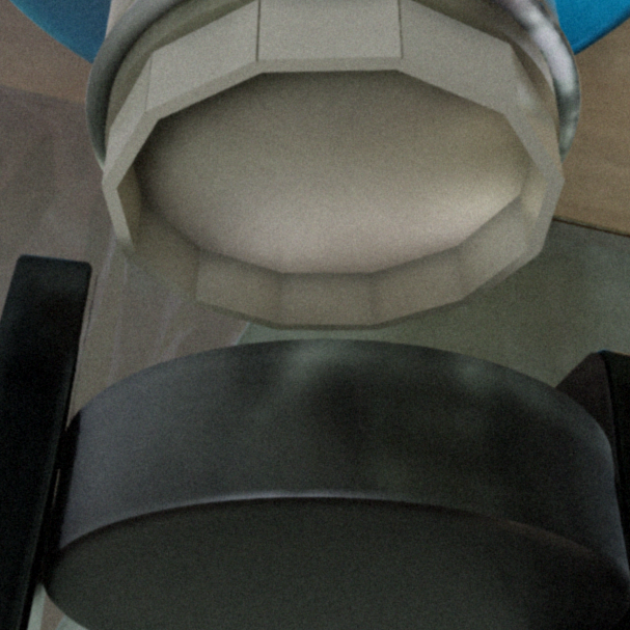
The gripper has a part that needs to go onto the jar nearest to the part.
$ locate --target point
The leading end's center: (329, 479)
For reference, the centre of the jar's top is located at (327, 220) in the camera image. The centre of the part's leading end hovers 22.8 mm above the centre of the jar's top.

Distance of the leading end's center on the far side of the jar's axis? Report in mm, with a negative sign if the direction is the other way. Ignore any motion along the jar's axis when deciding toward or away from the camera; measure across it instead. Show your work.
Leading end at (329, 479), jar at (327, 220)
Gap along the axis ≈ 22.8 mm
Pushed straight on, it lands at (328, 276)
Its miss has a component of 56.0 px to the far side
Scale that way ≈ 5.62 px/mm
Offset = 56.0 / 5.62 = 10.0 mm
=> 10.0

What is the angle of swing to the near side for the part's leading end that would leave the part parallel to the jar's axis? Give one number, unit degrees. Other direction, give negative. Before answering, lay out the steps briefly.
Leading end at (329, 479)
10 mm back along its center line: (329, 585)
If it were straight, that would be at (330, 587)
The difference has a component of 1.5 px to the near side
At about 3.16 px/mm, that's 1.5 / 3.16 = 0.5 mm
Its back end leans asin(0.5 / 10) = 3° that way, so its leading end points to the far side
=> 3
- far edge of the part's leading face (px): (329, 570)
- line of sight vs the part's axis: 66°
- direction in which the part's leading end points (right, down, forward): [0.05, -0.82, 0.57]
